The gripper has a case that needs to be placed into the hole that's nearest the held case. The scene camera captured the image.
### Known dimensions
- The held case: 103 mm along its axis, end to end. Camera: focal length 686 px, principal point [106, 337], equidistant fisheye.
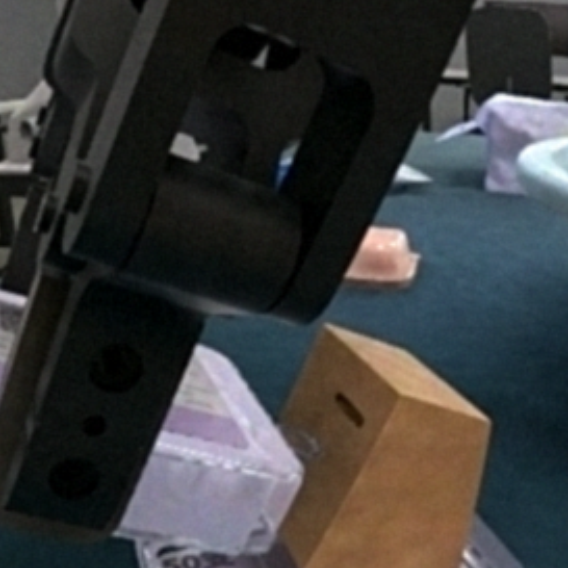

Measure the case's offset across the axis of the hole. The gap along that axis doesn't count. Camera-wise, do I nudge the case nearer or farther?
nearer
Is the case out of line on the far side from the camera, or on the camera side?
On the far side from the camera, 4.0 mm.
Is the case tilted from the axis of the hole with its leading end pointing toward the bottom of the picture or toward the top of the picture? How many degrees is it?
Up, 1 deg
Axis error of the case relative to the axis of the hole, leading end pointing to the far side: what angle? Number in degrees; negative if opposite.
-1
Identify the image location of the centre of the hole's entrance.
[349, 409]
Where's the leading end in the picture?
[321, 447]
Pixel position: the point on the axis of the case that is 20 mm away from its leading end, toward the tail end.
[240, 429]
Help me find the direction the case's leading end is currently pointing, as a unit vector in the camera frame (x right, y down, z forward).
[0.94, 0.25, 0.22]
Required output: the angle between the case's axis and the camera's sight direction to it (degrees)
57 deg
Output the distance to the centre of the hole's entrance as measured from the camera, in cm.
14.8 cm
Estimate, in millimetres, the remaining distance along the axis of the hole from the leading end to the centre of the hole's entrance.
1.8 mm
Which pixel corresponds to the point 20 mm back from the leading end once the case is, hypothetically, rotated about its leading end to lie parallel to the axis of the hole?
[241, 428]
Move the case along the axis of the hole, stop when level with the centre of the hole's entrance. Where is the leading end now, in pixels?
[327, 449]
